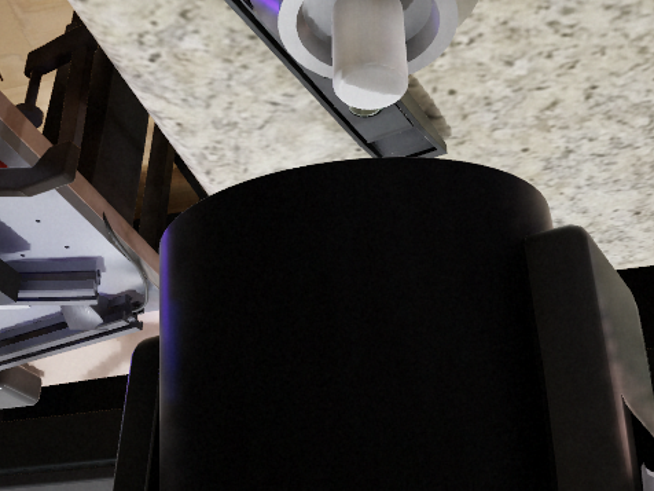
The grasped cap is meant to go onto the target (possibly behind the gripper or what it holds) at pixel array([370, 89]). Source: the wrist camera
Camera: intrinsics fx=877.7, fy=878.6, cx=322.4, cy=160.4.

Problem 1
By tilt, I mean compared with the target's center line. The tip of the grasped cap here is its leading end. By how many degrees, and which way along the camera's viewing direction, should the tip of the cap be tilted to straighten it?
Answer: 9° away from the camera
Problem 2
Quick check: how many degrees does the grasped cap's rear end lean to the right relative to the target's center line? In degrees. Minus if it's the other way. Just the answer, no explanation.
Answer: 4
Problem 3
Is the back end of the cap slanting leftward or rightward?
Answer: It slants rightward.
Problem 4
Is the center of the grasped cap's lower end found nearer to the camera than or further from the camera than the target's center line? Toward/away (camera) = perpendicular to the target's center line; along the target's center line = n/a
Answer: nearer
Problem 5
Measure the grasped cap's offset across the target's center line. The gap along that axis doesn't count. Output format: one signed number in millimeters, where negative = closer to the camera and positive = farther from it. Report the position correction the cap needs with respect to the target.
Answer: 5
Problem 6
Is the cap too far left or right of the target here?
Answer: left
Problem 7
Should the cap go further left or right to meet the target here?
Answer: right
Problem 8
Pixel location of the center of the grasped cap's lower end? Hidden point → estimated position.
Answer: (354, 242)
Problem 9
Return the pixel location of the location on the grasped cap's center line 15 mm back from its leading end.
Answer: (366, 353)
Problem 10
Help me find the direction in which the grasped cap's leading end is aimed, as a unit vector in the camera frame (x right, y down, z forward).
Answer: [-0.09, -0.89, 0.44]
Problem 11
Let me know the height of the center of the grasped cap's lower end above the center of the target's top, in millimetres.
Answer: 30 mm
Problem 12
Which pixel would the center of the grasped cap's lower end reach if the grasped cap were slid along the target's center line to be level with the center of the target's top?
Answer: (350, 71)
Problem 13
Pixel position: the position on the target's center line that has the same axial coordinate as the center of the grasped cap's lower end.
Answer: (377, 258)
